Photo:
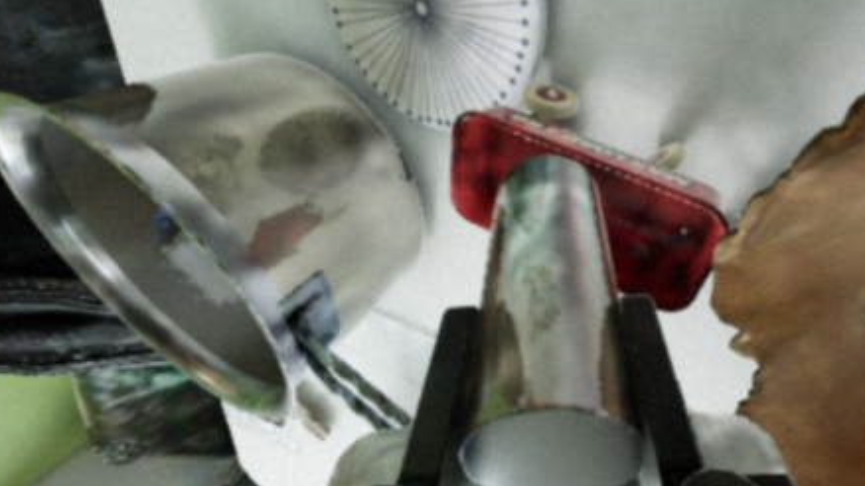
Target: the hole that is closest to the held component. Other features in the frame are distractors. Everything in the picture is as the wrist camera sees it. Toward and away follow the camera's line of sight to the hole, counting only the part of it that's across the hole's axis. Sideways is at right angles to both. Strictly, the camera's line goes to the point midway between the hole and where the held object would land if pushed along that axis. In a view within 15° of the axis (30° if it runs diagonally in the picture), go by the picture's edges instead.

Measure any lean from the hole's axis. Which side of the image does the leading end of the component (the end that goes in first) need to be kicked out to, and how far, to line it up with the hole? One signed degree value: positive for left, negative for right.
-23°
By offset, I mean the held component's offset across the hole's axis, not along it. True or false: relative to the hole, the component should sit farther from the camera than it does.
True
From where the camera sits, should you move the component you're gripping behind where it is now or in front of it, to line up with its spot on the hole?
Behind
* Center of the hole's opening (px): (569, 215)
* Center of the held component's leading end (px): (547, 200)
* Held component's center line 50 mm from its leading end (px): (549, 323)
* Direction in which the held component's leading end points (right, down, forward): [-0.01, -0.59, 0.81]
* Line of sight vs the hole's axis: 40°
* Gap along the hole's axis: 11.3 mm
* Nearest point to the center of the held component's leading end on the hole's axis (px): (555, 233)
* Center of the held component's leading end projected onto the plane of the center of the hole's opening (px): (562, 183)
